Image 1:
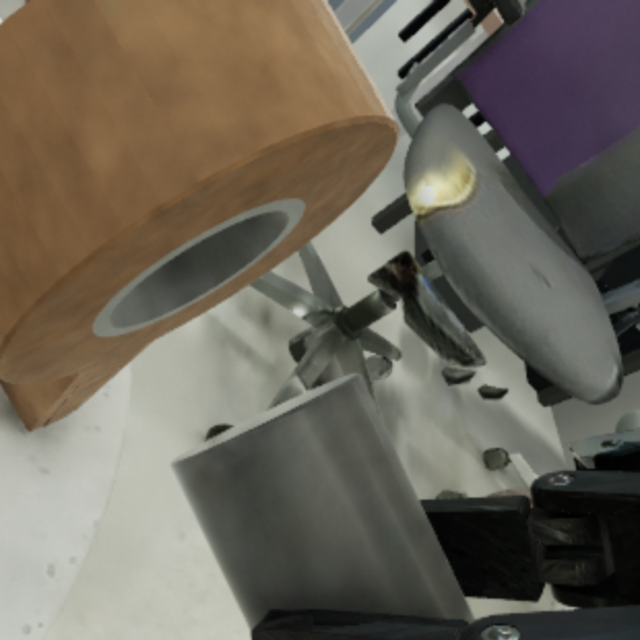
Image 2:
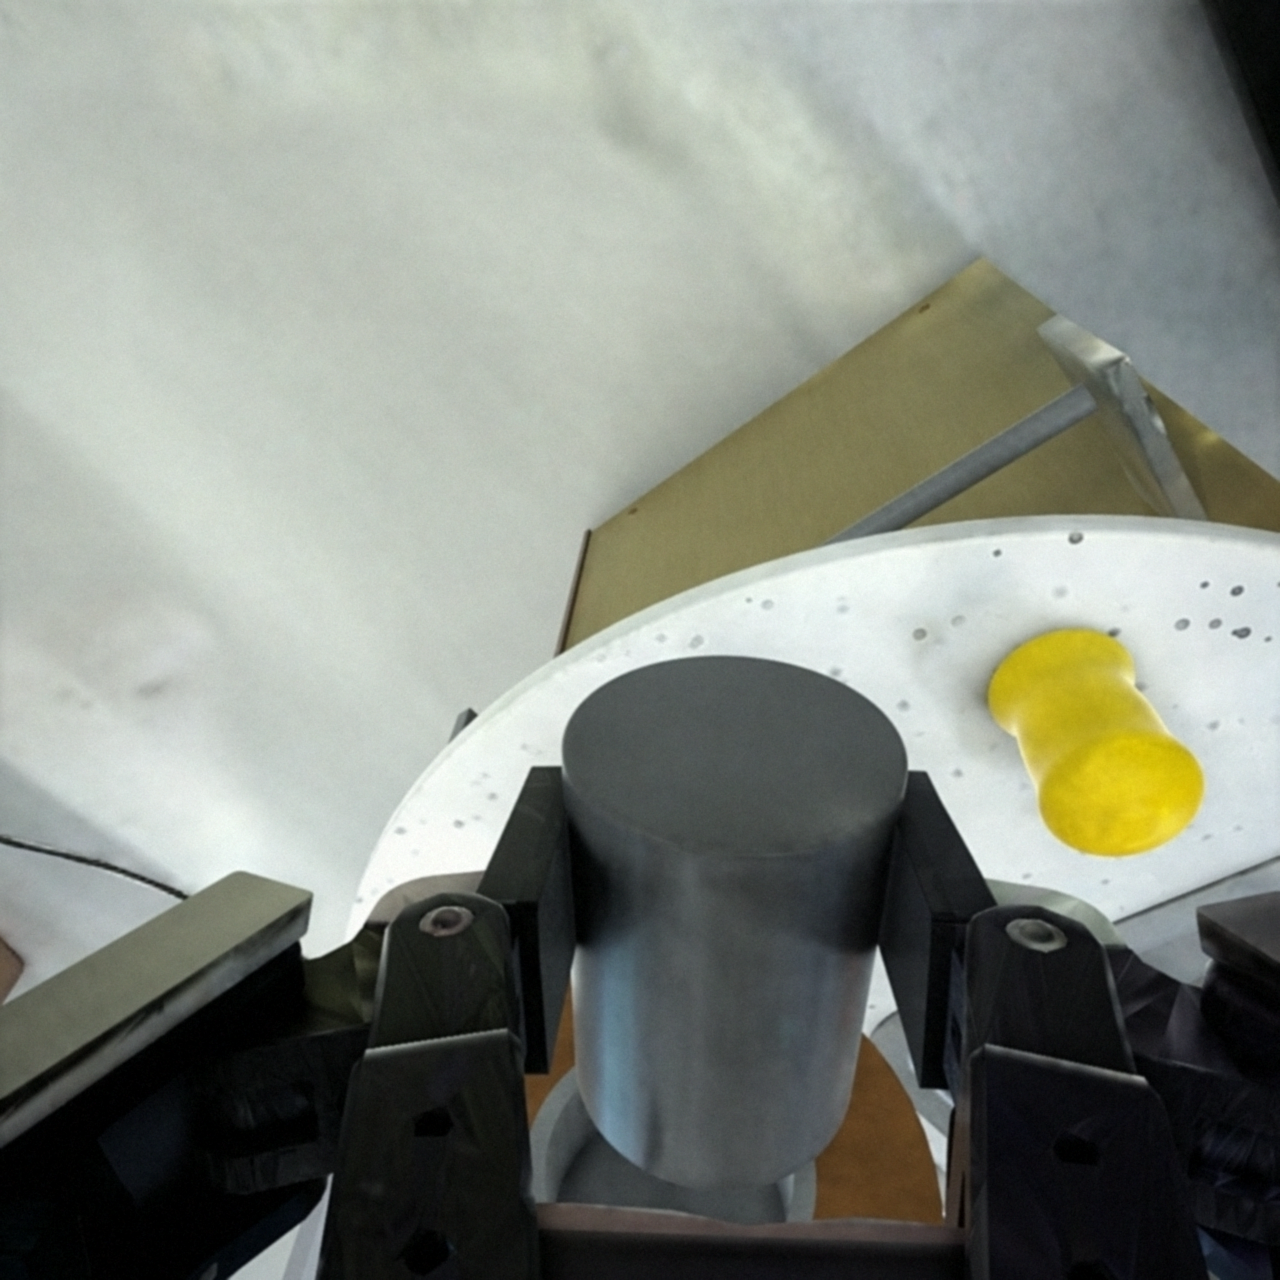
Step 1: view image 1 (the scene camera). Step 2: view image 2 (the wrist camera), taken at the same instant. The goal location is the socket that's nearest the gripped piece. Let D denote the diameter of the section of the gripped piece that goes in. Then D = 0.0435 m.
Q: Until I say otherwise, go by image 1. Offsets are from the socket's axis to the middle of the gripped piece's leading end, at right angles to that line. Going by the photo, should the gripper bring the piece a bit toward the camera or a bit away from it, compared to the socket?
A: A bit away from the camera, 6 mm.
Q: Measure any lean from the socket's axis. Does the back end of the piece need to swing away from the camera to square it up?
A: No
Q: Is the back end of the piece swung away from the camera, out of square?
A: Yes
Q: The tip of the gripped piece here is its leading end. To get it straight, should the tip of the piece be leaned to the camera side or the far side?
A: Lean it 2° to the far side.
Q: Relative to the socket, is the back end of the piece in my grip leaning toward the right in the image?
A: No
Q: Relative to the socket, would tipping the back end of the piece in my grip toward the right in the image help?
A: Yes
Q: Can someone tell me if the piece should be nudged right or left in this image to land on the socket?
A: It should be nudged right.
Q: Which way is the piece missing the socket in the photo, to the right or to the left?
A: It's missing it to the left.
